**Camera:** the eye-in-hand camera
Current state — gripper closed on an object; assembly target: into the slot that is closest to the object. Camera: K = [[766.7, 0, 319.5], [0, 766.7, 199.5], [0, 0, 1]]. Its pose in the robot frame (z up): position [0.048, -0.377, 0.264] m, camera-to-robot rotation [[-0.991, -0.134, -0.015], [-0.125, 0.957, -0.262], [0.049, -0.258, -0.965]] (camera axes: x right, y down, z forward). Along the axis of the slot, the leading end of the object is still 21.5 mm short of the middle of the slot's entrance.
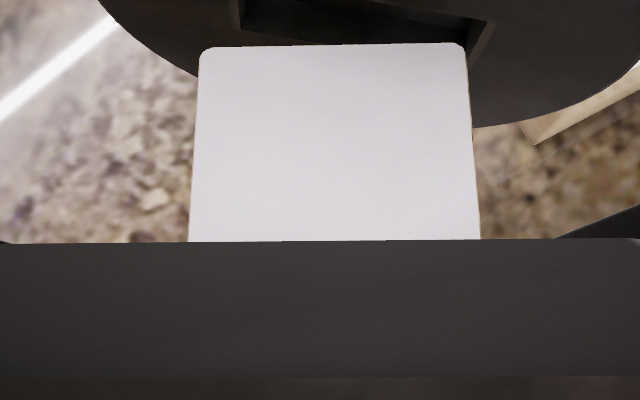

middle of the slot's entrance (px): [356, 25]
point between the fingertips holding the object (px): [335, 321]
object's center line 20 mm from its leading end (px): [333, 161]
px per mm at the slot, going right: 4.3
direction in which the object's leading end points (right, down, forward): [0.00, -0.93, 0.37]
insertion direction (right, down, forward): [0.16, -0.95, 0.26]
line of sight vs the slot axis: 62°
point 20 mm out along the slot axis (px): [343, 105]
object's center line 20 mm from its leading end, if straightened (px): [316, 164]
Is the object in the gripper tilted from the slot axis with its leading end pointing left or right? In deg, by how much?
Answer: 9° left
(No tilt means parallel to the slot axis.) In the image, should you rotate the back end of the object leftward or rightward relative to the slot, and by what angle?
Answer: Leftward, 9°
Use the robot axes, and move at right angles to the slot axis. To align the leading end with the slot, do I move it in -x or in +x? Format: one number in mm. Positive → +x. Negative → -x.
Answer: -3.5
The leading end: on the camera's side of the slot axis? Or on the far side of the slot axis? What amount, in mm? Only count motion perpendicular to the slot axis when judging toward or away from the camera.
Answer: 20.7 mm to the camera's side
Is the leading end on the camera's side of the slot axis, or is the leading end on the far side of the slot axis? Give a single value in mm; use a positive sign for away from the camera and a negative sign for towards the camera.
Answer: -20.7
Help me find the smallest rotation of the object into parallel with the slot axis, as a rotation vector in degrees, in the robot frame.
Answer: [-7, 0, -9]
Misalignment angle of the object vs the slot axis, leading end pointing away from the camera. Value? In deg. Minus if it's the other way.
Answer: 7
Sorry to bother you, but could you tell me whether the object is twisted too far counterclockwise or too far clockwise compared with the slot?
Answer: Counterclockwise
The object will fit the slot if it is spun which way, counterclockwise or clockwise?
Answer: clockwise
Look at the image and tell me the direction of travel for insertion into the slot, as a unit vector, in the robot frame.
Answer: [-0.04, -1.00, 0.00]
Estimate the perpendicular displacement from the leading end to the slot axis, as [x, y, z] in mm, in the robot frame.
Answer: [-3.5, 0.1, -20.7]
